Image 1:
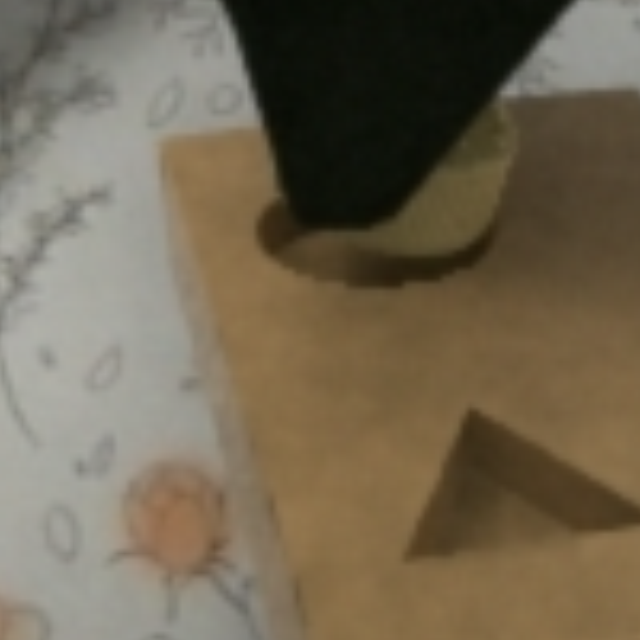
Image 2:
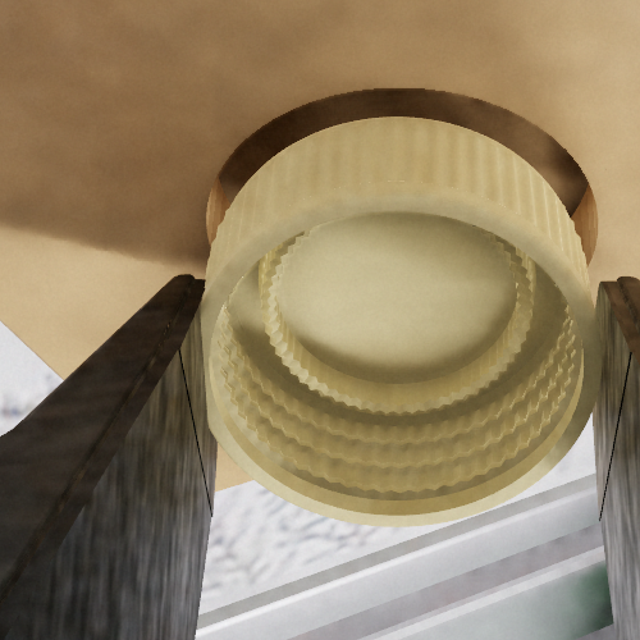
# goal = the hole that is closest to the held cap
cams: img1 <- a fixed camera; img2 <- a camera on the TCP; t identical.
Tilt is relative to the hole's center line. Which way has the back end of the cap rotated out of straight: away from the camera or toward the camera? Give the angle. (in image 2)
Toward the camera, 15°
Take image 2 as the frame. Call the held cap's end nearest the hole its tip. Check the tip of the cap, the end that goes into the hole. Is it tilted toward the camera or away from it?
Away from it
